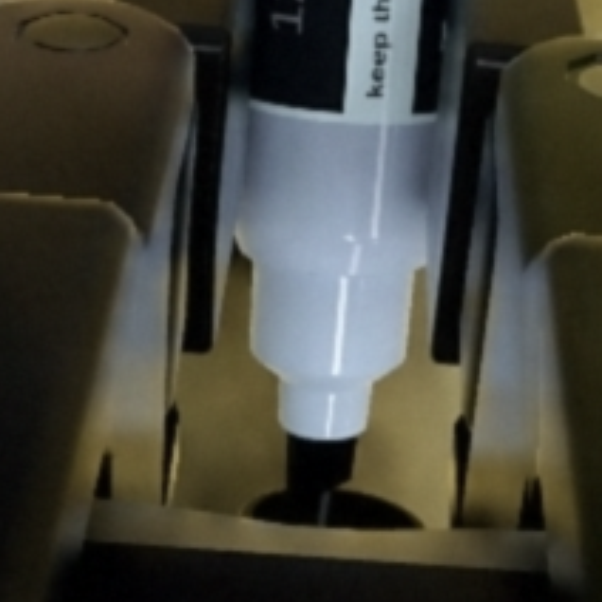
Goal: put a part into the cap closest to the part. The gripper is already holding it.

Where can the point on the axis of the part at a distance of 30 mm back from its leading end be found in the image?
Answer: (331, 131)
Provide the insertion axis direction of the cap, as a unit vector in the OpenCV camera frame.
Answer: [-0.14, 0.98, 0.15]
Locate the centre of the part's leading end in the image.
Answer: (305, 505)
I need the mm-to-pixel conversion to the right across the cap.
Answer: 12.7
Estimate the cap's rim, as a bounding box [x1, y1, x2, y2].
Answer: [252, 489, 415, 560]
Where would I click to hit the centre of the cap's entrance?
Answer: (334, 523)
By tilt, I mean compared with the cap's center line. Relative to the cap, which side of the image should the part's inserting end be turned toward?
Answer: Left
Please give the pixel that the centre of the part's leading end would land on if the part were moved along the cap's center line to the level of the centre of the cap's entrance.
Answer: (304, 517)
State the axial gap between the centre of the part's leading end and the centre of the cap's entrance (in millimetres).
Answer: 1 mm
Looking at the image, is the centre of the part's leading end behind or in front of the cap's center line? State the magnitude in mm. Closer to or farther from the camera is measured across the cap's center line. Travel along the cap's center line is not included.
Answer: 0 mm
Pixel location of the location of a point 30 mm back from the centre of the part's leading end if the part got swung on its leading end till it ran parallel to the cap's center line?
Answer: (355, 133)
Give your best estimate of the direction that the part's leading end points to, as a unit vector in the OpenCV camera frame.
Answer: [-0.08, 0.98, 0.17]
